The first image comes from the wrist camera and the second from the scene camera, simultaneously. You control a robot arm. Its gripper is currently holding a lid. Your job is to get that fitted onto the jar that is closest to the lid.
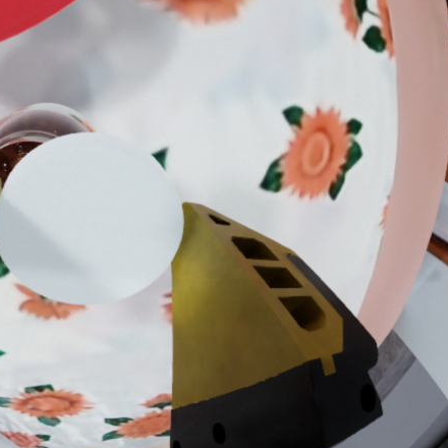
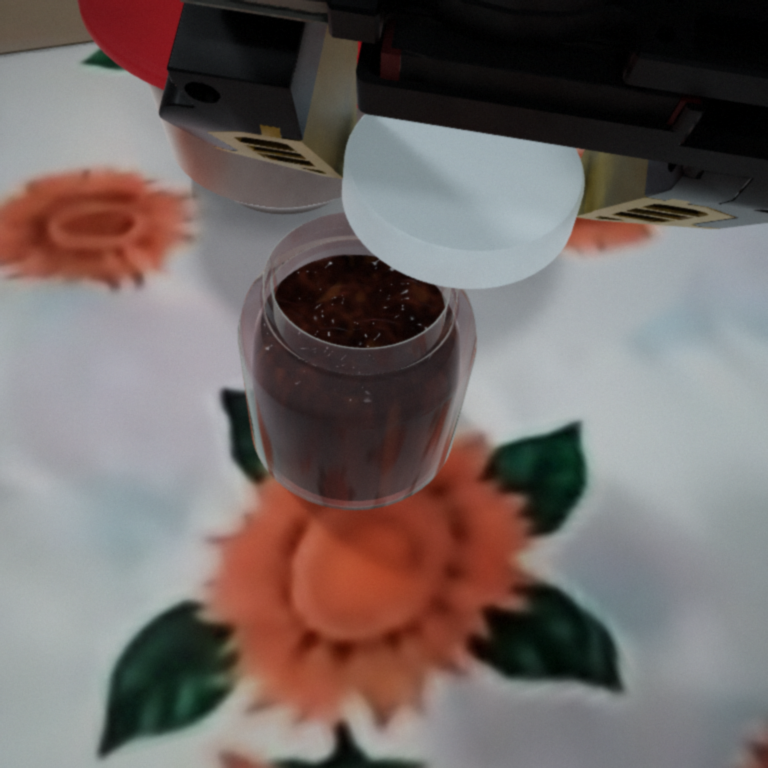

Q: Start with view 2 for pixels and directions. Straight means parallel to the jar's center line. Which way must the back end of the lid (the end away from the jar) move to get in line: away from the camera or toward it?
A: Away from the camera
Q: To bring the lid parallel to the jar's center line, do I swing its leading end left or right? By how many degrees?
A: right, 1°
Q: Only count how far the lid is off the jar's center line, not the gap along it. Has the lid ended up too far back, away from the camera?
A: Yes
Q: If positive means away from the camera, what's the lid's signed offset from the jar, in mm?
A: +5.8 mm
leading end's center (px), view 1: (88, 219)
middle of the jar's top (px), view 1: (30, 199)
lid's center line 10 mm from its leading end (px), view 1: (89, 238)
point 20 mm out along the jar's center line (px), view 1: (21, 222)
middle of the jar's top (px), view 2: (361, 276)
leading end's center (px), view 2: (458, 195)
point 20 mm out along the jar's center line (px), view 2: (364, 218)
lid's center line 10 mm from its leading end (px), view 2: (465, 165)
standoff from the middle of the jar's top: 25.3 mm
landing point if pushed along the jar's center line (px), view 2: (446, 269)
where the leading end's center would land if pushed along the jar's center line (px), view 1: (86, 190)
